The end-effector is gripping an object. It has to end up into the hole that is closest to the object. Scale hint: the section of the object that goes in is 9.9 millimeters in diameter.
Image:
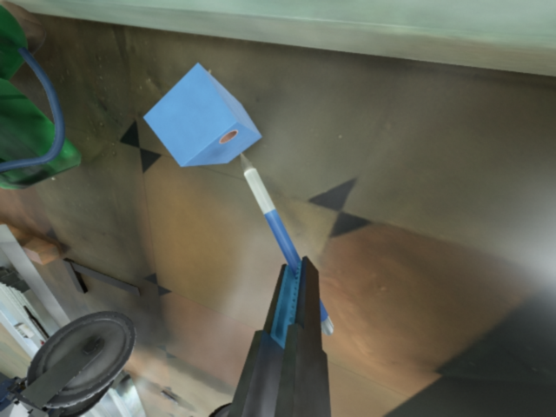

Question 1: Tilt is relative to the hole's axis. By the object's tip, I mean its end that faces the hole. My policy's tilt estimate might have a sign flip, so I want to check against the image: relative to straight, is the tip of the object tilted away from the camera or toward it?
The tip is tilted away from the camera.

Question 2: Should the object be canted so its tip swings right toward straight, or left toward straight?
Left

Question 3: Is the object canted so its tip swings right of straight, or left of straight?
Right
